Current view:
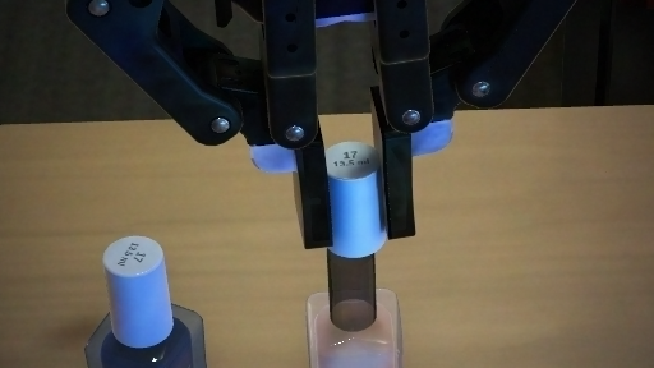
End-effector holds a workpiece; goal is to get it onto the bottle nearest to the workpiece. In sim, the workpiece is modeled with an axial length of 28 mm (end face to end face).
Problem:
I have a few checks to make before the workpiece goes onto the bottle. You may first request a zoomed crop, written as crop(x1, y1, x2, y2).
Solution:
crop(250, 90, 440, 280)
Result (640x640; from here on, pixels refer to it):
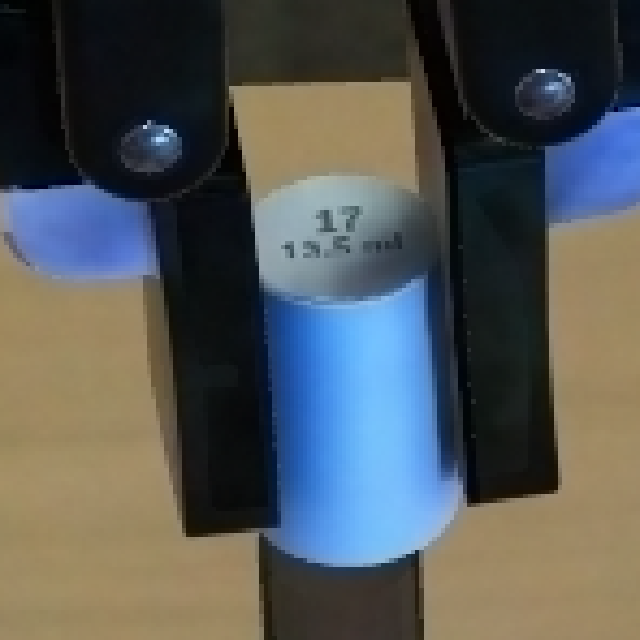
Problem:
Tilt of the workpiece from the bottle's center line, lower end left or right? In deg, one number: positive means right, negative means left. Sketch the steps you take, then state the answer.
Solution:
Lower end at [353, 496]
20 mm back along its center line: [344, 309]
If it were straight, that would be at [346, 312]
The difference has a component of 1.9 px left
At about 12.68 px/mm, that's 1.9 / 12.68 = 0.1 mm
Its top leans asin(0.1 / 20) = 0° that way
Final answer: 0
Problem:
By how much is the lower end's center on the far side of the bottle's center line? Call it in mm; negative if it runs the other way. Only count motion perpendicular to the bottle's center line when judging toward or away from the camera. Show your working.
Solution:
Lower end at [353, 496], bottle at [338, 542]
Gap along the axis ≈ 1.3 mm
Pushed straight on, it lands at [353, 508]
Its miss has a component of 33.6 px away from the camera
Scale that way ≈ 8.44 px/mm
Offset = 33.6 / 8.44 = 4.0 mm
Final answer: +4.0
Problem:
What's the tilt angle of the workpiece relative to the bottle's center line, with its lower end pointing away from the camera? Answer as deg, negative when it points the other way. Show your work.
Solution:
Lower end at [353, 496]
20 mm back along its center line: [344, 309]
If it were straight, that would be at [346, 312]
The difference has a component of 3.6 px away from the camera
At about 8.33 px/mm, that's 3.6 / 8.33 = 0.4 mm
Its top leans asin(0.4 / 20) = 1° that way, so its lower end points toward the camera
Final answer: -1
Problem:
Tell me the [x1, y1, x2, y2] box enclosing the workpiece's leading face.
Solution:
[247, 427, 459, 567]
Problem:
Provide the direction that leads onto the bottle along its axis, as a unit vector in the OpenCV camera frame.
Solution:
[0.04, 0.75, 0.66]
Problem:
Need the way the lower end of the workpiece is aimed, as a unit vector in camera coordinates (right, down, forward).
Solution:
[0.05, 0.76, 0.65]
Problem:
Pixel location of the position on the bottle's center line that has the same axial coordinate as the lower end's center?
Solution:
[338, 530]
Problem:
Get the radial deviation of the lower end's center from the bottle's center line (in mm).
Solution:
4.2 mm
